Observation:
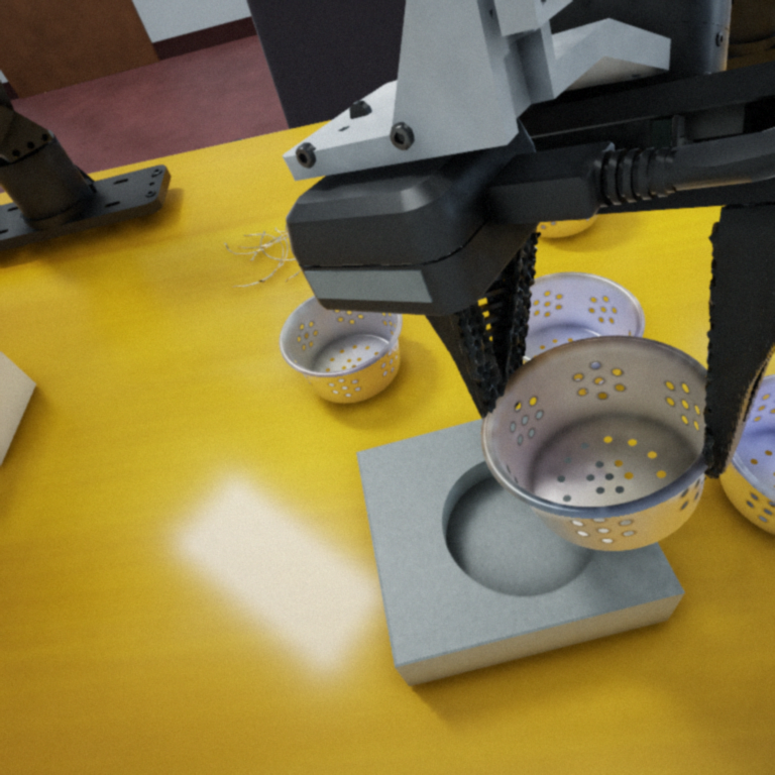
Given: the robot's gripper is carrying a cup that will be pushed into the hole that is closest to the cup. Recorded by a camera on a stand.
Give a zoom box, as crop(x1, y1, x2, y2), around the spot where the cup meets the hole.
crop(315, 315, 775, 775)
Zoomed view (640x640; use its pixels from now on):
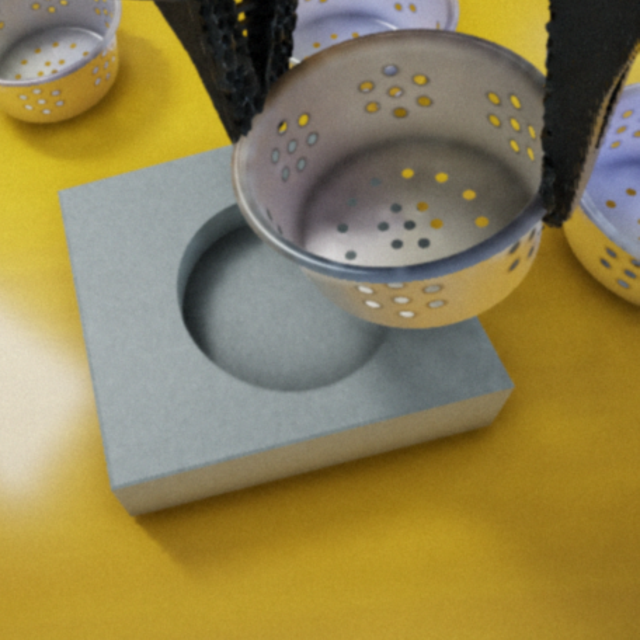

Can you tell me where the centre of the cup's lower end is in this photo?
(410, 226)

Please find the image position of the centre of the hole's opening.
(281, 284)

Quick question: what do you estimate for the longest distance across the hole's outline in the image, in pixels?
218 px

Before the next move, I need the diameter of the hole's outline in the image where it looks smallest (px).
194 px

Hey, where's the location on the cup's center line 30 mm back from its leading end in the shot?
(389, 154)

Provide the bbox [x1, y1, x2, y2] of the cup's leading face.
[296, 139, 539, 331]

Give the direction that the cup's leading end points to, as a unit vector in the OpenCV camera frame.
[0.41, 0.67, 0.62]

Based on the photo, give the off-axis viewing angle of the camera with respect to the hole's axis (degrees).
25 degrees

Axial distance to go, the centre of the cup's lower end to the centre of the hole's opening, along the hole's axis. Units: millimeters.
34 mm

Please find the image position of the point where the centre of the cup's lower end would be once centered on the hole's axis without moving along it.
(280, 230)

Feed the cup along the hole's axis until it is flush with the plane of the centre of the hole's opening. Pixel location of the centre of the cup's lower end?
(396, 283)

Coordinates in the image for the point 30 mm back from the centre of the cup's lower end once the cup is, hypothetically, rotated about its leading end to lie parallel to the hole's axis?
(425, 161)

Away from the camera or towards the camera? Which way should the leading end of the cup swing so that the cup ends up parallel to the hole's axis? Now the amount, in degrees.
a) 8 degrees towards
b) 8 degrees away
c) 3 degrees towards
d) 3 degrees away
d

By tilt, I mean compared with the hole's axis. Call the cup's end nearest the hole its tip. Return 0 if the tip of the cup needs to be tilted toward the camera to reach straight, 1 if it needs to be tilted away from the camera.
1

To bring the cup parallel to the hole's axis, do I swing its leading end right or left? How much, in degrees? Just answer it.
Left, 15 degrees
